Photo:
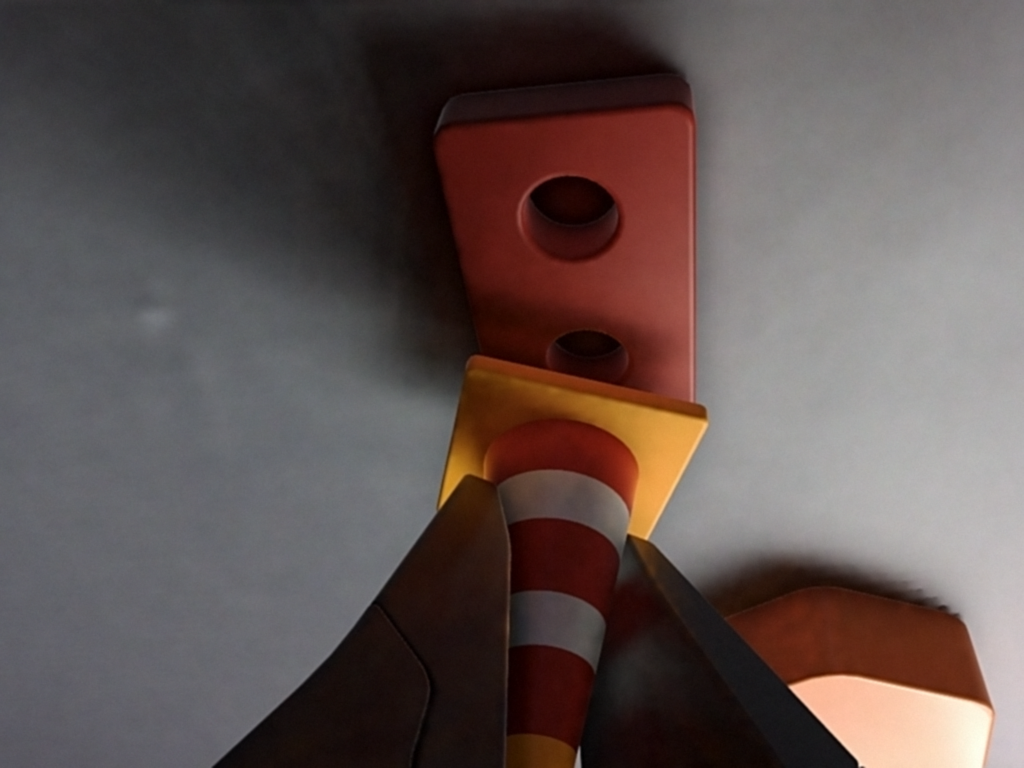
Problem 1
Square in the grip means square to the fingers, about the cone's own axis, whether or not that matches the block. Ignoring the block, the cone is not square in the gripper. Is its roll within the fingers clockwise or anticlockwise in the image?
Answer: Anticlockwise

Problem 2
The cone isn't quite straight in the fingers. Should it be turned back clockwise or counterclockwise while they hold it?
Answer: It should be turned back clockwise, 13 degrees.

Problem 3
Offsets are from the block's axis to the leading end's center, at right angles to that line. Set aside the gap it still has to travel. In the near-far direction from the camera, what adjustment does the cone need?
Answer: Move it nearer the camera.

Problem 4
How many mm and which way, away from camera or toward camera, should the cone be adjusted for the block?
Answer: 21.2 mm toward the camera.

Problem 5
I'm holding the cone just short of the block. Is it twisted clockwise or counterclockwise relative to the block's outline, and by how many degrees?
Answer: Clockwise, 20 degrees.
